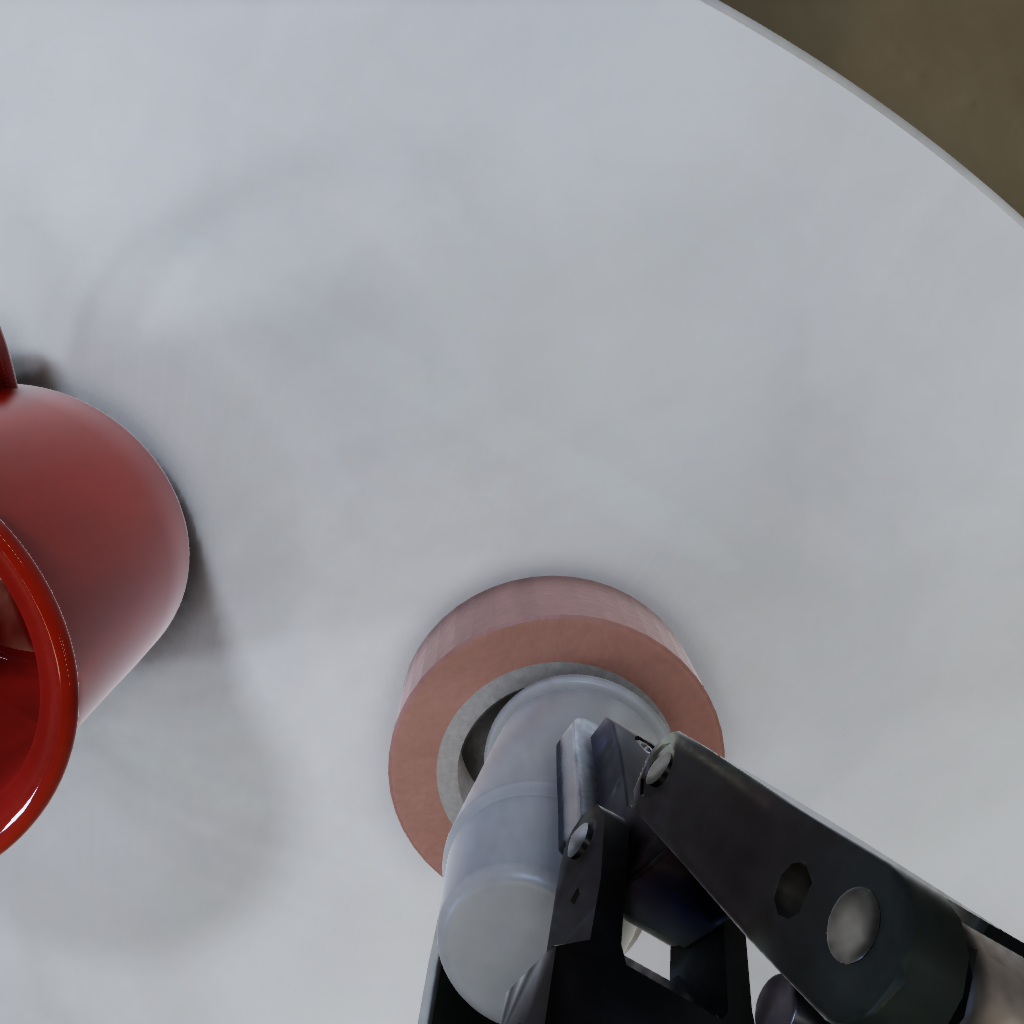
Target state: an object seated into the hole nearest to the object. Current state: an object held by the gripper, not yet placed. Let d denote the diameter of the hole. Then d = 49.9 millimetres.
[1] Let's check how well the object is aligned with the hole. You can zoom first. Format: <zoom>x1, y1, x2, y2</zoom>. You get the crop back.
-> <zoom>180, 404, 800, 1024</zoom>
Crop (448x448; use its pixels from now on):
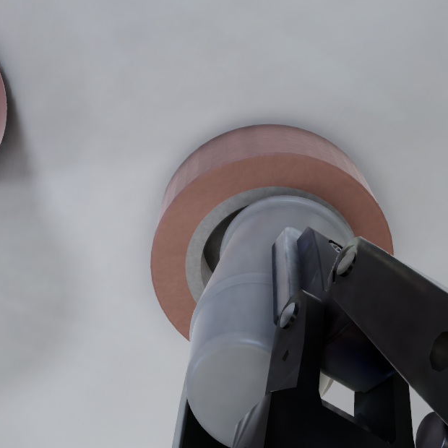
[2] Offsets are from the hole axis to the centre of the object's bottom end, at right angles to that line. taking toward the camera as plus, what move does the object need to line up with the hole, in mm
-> -5 mm
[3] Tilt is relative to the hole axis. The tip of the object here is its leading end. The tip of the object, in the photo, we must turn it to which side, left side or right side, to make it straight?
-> left
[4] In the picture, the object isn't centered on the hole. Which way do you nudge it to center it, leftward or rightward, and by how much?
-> Leftward, 6 mm
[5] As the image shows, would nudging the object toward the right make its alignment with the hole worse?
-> Yes
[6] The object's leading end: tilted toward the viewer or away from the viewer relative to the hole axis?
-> Away
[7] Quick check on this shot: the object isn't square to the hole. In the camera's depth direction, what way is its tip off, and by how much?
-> Away from the camera, 10°
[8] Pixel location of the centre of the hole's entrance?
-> (272, 266)
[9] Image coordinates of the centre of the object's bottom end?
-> (289, 261)
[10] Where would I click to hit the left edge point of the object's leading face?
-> (223, 266)
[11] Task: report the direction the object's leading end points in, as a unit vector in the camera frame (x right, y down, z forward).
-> [0.22, -0.13, 0.97]
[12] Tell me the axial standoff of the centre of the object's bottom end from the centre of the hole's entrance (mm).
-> 7
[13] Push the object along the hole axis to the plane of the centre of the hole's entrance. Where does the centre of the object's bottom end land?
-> (287, 250)
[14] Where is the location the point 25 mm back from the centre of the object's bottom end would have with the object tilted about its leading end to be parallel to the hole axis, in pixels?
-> (298, 308)
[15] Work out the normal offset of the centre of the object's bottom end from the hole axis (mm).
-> 8
